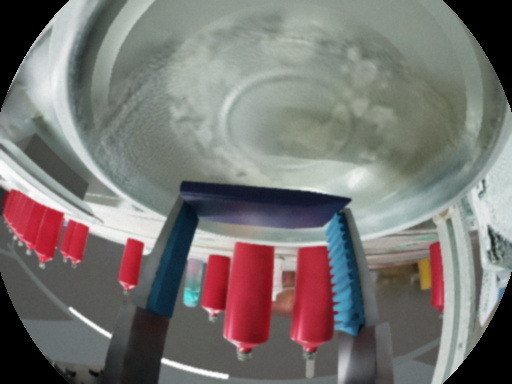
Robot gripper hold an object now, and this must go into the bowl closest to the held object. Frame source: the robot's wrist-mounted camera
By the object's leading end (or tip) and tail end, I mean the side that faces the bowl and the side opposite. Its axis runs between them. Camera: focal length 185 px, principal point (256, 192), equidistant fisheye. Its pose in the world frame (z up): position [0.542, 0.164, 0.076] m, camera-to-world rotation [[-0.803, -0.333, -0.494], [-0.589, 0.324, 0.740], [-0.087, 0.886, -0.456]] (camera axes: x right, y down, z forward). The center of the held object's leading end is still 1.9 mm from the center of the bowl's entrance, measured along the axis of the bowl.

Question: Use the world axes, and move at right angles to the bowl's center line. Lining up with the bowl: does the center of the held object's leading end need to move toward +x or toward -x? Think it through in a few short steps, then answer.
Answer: Move to the right ≈ 13.6 mm, along [-0.77, -0.64, 0.00]
Move further from the camera ≈ 3.0 mm, along [-0.64, 0.77, 0.00]
x: 13.6 × -0.77 + 3.0 × -0.64 = -12.4 mm
So: -x
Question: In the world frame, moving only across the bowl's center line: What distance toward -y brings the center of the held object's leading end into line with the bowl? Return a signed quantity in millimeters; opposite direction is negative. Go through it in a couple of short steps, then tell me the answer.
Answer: Move to the right ≈ 13.6 mm, along [-0.77, -0.64, 0.00]
Move further from the camera ≈ 3.0 mm, along [-0.64, 0.77, 0.00]
y: 13.6 × -0.64 + 3.0 × 0.77 = -6.4 mm
So: 6.4
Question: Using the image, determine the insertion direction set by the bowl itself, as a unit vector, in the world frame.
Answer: [0.00, 0.00, -1.00]
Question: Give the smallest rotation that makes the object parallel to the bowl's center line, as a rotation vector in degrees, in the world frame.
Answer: [1, 0, 0]
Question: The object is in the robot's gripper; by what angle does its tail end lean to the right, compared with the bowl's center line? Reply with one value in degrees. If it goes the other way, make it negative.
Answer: -1
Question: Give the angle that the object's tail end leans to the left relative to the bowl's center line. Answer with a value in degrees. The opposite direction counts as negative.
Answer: 1
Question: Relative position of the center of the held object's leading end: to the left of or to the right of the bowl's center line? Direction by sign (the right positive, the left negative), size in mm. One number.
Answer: -13.6
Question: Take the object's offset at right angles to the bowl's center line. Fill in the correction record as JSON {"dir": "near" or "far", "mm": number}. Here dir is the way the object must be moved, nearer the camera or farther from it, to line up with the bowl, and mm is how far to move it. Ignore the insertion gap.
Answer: {"dir": "far", "mm": 3.0}
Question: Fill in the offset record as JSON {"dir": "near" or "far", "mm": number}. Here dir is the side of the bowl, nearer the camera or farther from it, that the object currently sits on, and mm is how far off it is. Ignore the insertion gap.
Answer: {"dir": "near", "mm": 3.0}
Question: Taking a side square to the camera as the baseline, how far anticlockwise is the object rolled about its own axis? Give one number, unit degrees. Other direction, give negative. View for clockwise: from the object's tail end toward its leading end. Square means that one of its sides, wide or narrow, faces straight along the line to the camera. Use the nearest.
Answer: 2
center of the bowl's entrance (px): (288, 203)
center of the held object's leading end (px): (257, 203)
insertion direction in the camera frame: [0.09, -0.89, 0.46]
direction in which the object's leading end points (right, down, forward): [0.10, -0.89, 0.44]
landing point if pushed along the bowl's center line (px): (258, 199)
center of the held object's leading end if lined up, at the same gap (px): (288, 207)
